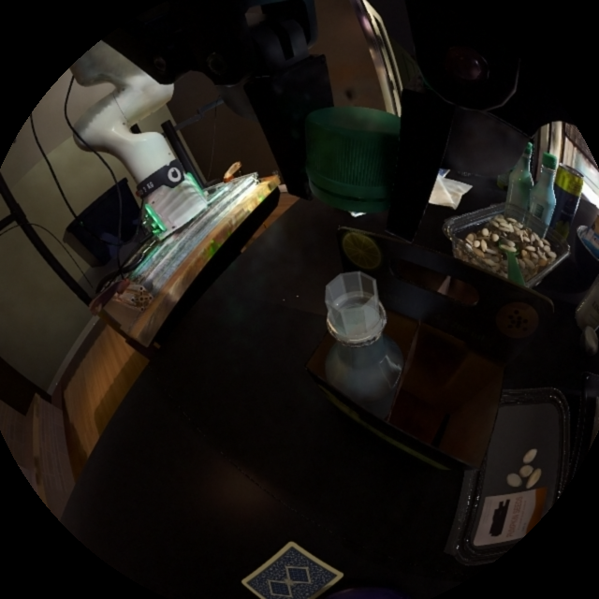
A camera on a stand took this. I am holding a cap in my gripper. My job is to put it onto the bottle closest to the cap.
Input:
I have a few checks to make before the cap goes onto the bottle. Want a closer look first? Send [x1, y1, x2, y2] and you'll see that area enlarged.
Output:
[170, 50, 510, 390]
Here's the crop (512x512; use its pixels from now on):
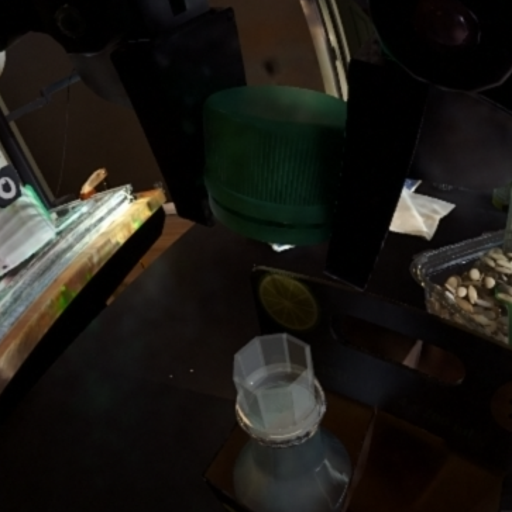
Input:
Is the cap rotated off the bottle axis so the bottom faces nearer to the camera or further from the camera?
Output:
Further
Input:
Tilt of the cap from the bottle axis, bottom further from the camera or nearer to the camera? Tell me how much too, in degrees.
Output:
12 degrees further
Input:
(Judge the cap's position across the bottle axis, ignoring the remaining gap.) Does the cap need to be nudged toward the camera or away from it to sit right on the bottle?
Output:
Toward it
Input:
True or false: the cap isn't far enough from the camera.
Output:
False
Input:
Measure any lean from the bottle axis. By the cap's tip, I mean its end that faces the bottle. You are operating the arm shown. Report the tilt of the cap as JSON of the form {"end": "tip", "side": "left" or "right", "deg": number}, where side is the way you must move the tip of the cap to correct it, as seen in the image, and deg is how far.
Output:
{"end": "tip", "side": "right", "deg": 13}
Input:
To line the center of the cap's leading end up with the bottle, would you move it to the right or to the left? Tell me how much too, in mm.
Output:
7.9 mm left
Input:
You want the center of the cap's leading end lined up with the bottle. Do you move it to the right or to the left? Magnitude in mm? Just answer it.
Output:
7.9 mm left
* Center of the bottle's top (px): (272, 361)
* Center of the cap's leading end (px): (280, 203)
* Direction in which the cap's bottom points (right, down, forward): [0.08, 0.48, 0.87]
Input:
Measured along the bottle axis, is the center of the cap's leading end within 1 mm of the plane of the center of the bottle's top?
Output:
No
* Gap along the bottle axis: 38.7 mm
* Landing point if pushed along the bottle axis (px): (303, 353)
